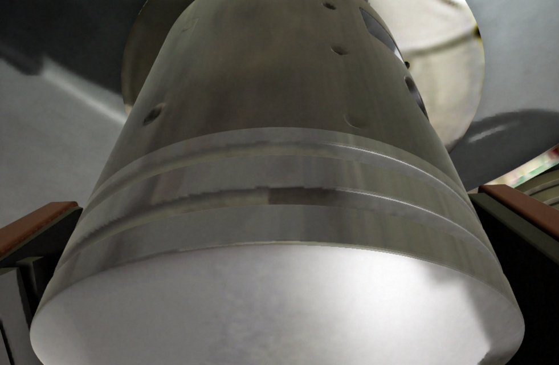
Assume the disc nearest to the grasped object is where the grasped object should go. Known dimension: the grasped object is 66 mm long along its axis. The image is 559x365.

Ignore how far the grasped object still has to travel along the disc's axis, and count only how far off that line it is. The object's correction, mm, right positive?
5.2 mm

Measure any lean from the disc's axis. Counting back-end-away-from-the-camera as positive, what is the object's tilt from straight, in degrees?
-5 degrees

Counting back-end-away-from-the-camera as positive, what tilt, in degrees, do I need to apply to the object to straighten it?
5 degrees

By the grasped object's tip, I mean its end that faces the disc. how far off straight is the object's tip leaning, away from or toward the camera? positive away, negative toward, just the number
+5°

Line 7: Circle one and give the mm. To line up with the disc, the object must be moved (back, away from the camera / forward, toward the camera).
Back, away from the camera, 15.0 mm

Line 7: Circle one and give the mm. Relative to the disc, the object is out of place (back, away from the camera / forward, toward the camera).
Forward, toward the camera, 15.0 mm
